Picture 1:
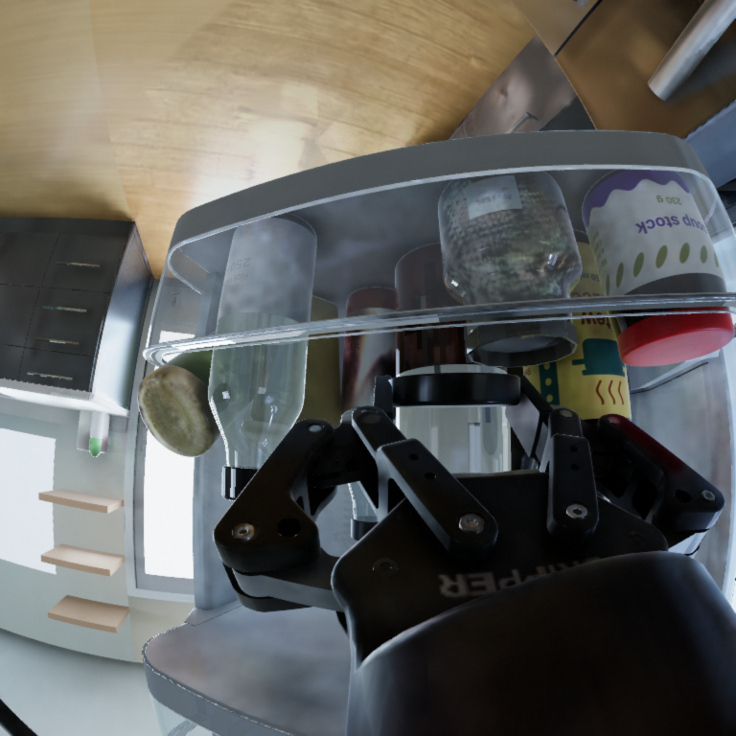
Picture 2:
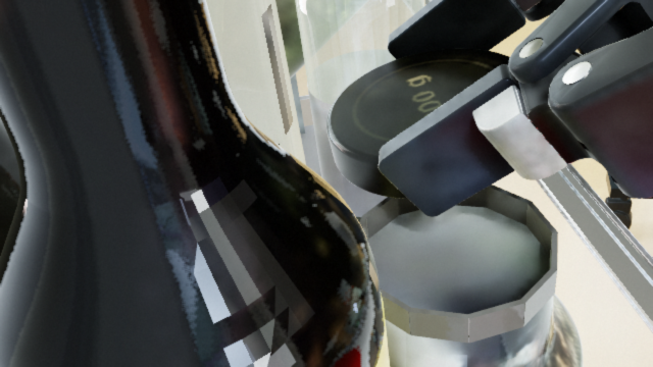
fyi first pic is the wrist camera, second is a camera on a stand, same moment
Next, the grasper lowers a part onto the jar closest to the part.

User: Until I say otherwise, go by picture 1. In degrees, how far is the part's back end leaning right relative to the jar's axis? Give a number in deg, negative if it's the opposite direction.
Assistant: -1.0
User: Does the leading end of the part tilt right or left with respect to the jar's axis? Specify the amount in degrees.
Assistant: 1.0° right
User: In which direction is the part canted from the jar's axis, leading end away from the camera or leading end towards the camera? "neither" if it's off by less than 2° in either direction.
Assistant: towards
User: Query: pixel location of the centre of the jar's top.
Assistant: [522, 353]
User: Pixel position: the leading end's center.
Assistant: [453, 379]
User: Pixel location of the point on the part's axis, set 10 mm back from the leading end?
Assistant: [454, 402]
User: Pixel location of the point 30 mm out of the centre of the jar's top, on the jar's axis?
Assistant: [526, 419]
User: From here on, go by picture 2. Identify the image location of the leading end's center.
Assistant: [434, 133]
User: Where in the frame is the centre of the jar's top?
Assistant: [452, 240]
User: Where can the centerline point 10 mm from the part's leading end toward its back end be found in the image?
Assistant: [428, 103]
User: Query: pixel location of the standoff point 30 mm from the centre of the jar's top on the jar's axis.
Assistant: [450, 141]
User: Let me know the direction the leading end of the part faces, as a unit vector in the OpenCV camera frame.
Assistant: [0.25, 0.78, 0.57]
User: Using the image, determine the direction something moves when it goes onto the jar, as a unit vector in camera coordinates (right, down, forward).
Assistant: [0.12, 0.80, 0.58]
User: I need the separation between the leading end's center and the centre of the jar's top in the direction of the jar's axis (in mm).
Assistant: 11.8
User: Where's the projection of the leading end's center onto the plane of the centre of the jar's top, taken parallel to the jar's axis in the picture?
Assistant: [435, 167]
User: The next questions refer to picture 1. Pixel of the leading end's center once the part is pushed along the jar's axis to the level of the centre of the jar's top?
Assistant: [453, 354]
